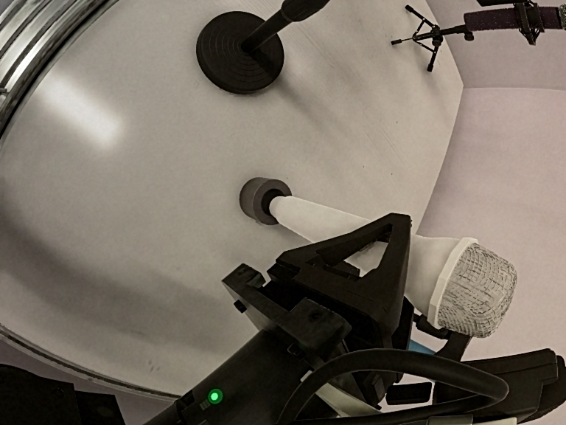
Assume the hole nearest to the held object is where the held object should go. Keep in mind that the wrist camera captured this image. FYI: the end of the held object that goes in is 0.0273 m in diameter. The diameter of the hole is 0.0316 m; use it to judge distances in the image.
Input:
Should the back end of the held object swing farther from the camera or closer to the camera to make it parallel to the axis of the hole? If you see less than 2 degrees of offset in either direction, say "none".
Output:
farther
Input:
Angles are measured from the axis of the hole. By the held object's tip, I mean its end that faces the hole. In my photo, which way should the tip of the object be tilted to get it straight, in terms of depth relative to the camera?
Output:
Toward the camera
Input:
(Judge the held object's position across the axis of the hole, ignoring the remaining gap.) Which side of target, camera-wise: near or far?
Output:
Far.
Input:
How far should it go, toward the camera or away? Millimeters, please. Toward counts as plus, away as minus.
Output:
+5.6 mm
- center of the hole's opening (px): (273, 202)
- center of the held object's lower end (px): (278, 206)
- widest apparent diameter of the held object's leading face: 22 px
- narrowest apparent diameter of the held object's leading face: 19 px
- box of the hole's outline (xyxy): [261, 188, 285, 216]
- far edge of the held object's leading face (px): (287, 209)
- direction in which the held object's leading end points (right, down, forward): [-0.47, -0.21, 0.86]
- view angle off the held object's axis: 30 degrees
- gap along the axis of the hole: 3.6 mm
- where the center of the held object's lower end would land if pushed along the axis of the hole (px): (276, 206)
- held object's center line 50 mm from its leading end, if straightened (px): (306, 215)
